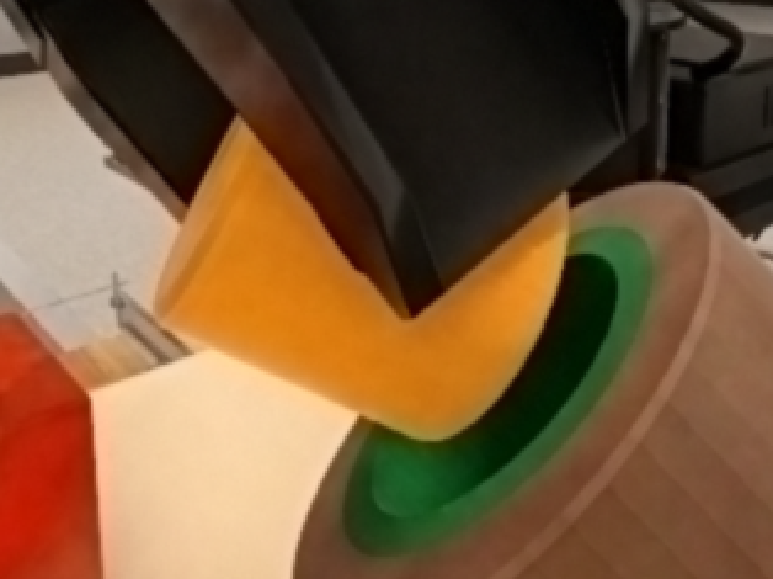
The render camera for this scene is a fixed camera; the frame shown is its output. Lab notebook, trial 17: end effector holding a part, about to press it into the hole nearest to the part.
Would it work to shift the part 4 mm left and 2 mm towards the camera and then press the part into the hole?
Not yet. Tilt the part's back end 20° right and 7° away from the camera, pivoting on its leading end. Then make that move, and guide it straight in.
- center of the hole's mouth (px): [489, 375]
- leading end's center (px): [482, 291]
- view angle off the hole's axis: 70°
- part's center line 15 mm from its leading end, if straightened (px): [362, 165]
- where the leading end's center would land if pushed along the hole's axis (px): [520, 331]
